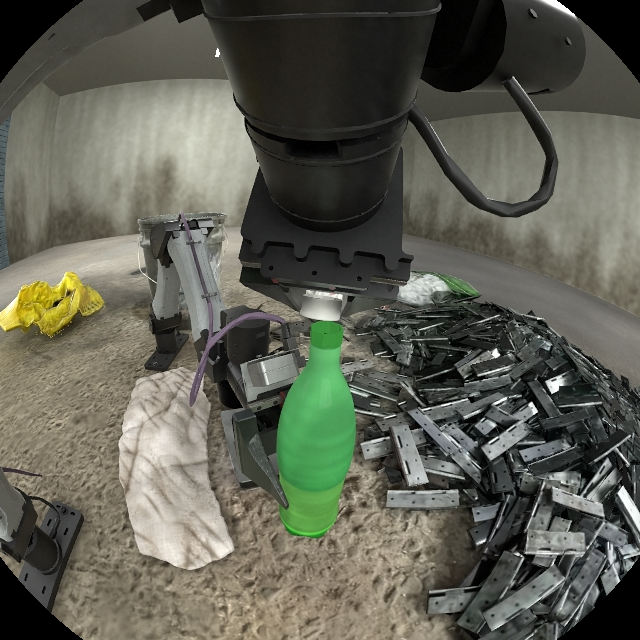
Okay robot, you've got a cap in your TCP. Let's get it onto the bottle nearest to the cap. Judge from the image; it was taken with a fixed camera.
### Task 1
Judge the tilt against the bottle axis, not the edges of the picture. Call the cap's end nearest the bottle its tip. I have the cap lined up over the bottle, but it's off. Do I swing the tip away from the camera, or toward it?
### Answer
Away from the camera.

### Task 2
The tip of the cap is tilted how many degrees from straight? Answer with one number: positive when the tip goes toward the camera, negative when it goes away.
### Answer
+13°

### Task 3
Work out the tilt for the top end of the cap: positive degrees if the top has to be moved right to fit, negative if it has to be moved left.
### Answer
-3°

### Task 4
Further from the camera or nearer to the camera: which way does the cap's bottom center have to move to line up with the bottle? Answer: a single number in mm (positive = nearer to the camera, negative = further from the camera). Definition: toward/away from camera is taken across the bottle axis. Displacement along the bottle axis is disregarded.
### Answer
7
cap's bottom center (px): [319, 316]
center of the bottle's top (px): [327, 327]
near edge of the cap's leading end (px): [319, 320]
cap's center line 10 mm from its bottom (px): [321, 303]
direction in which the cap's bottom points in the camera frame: [-0.14, 0.98, 0.17]
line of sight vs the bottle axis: 66 degrees
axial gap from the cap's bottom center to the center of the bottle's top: 5 mm
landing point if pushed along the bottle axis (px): [319, 323]
